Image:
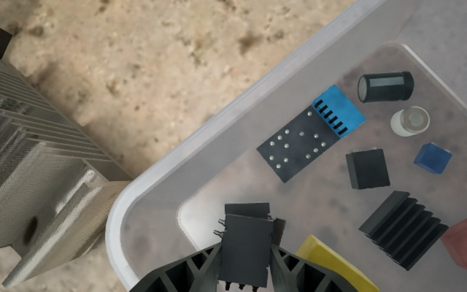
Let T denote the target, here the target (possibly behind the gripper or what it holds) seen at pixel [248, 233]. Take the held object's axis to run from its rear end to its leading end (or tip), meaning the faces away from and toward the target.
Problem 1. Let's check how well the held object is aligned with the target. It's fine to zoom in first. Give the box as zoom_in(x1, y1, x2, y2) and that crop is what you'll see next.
zoom_in(160, 122, 330, 292)
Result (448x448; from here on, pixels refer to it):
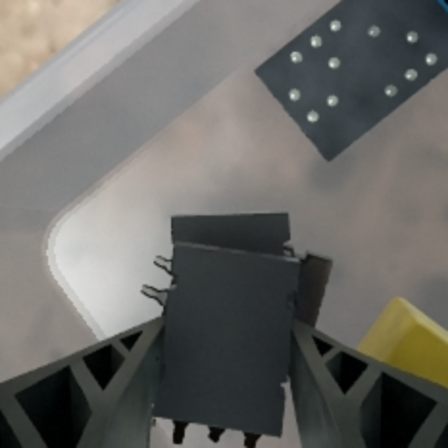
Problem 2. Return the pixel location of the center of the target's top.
(233, 294)
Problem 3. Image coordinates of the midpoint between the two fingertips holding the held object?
(226, 330)
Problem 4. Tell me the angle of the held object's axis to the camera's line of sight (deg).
14
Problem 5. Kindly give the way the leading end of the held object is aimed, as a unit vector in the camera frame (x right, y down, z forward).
[0.08, 0.12, 0.99]
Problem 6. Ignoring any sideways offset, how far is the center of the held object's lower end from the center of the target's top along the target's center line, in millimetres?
Can't tell exactly from nearly end-on: roughly 0 to 10 mm. A side view would help.
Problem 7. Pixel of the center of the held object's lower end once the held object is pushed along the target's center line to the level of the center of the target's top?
(228, 326)
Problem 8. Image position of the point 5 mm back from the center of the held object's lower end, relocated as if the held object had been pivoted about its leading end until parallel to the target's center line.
(225, 340)
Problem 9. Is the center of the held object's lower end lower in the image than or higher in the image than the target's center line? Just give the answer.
lower
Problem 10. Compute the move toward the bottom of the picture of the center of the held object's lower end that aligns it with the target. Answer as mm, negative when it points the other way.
-5.1
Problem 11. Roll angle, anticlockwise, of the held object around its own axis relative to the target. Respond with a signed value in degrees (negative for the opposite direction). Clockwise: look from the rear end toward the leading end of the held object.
-10
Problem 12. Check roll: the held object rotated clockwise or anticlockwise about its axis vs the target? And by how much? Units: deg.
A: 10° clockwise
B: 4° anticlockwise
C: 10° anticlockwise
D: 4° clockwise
A
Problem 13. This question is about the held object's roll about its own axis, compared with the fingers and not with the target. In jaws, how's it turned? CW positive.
+7°
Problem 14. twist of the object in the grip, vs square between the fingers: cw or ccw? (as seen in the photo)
cw
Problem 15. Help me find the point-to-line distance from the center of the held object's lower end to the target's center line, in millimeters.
5.1
